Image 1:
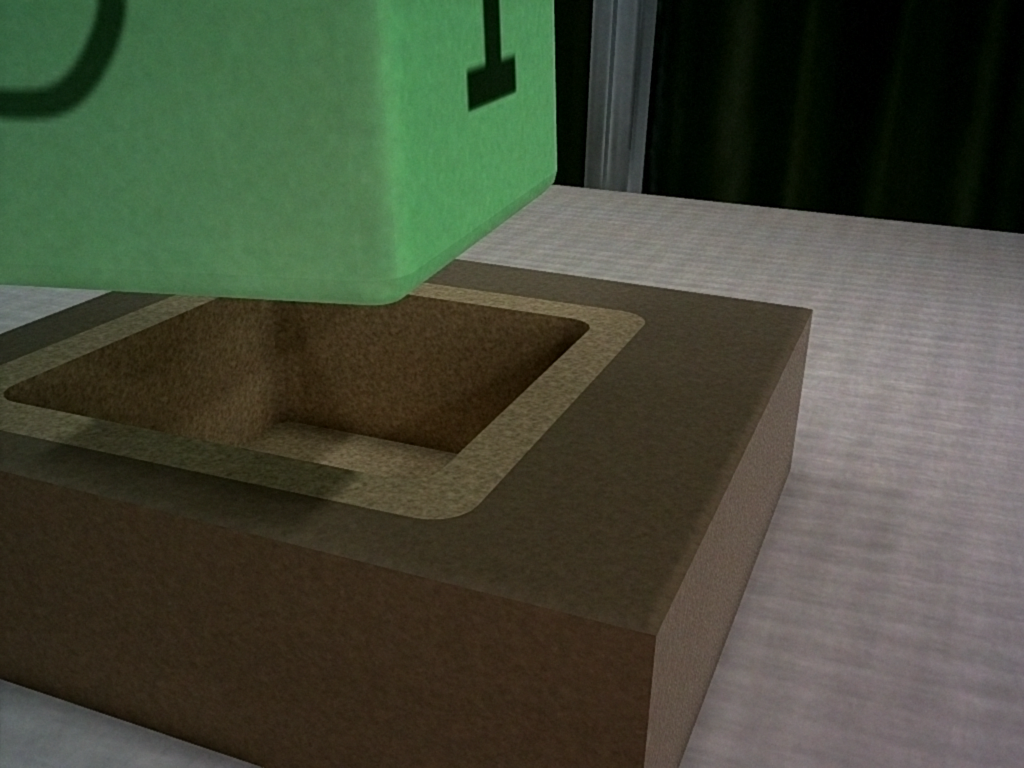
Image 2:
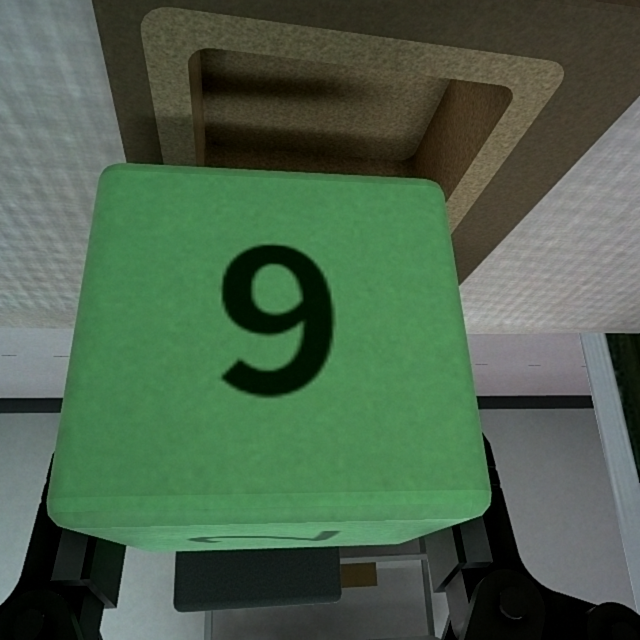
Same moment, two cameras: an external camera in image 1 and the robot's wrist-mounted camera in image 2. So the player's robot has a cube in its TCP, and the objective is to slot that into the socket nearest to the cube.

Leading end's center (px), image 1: x=275, y=231
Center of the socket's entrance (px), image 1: x=325, y=355
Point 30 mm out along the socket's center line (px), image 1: x=319, y=187
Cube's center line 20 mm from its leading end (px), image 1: x=260, y=98
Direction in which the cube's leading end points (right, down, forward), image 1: [0.03, 0.93, 0.37]
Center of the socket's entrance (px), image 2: x=333, y=169
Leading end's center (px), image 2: x=276, y=252
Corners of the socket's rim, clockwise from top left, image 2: x=188, y=46, x=528, y=83, x=420, y=242, x=196, y=230
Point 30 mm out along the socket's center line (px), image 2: x=339, y=263
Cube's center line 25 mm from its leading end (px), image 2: x=276, y=339
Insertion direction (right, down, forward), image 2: [-0.04, -0.93, 0.37]
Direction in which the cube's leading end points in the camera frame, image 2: [-0.04, -0.91, 0.42]
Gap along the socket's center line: 26.4 mm
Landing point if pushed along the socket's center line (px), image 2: x=274, y=169
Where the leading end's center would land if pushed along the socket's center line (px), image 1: x=284, y=389
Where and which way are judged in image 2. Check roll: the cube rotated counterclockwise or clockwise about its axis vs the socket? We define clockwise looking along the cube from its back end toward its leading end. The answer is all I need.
Counterclockwise
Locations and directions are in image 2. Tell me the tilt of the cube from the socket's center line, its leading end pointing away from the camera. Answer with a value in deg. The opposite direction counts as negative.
+4
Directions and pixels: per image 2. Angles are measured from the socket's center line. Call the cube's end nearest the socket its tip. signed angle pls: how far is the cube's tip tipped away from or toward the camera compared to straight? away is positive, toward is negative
+4°
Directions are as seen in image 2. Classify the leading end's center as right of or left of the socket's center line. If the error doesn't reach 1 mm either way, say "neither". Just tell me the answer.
Left
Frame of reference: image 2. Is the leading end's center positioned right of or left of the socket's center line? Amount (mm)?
16.7 mm left
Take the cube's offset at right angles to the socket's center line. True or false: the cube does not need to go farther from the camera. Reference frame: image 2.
False
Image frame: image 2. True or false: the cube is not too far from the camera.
True
